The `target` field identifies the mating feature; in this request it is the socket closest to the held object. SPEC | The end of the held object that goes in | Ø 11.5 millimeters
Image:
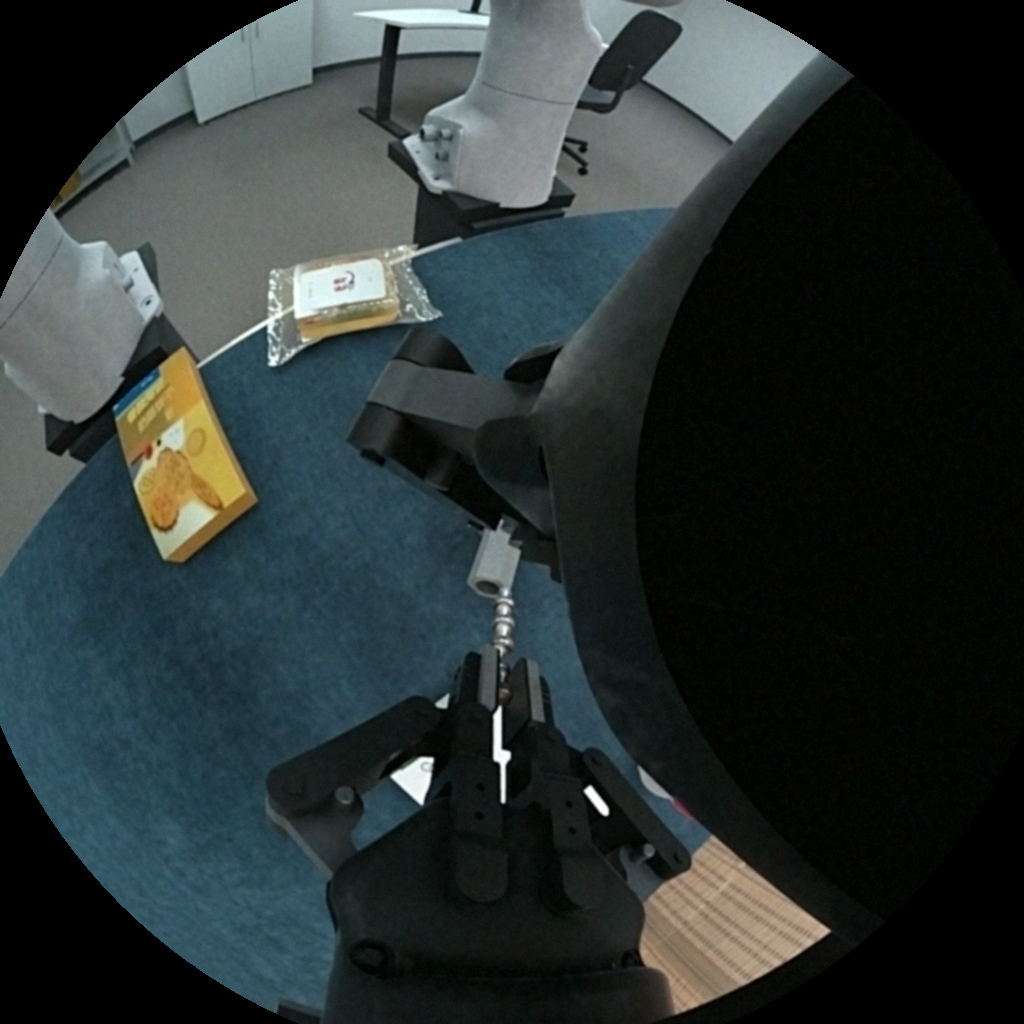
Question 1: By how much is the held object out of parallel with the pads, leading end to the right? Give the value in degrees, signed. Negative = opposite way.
0
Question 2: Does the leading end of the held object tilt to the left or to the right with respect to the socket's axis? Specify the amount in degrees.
6 deg left
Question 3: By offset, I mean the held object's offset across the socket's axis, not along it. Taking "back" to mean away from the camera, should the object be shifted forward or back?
back
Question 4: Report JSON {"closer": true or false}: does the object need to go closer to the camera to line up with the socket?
{"closer": false}
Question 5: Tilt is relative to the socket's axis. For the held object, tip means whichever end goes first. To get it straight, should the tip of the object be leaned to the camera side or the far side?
Lean it 27° to the camera side.
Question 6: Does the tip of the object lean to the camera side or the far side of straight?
It leans to the far side, by 27°.
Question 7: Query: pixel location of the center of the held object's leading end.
(504, 591)
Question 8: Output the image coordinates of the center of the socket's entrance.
(487, 587)
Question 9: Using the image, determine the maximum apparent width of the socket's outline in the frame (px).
26
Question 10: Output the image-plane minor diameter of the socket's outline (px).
13
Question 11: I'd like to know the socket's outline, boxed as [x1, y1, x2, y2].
[475, 580, 500, 594]
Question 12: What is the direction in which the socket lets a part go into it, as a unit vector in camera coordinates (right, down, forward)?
[0.22, -0.72, 0.66]
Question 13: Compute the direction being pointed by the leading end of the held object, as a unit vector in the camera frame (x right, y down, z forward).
[0.02, -0.39, 0.92]
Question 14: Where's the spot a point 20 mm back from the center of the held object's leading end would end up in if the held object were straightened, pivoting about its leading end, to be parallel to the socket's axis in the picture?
(496, 621)
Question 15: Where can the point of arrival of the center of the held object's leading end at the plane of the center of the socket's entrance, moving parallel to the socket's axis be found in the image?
(505, 587)
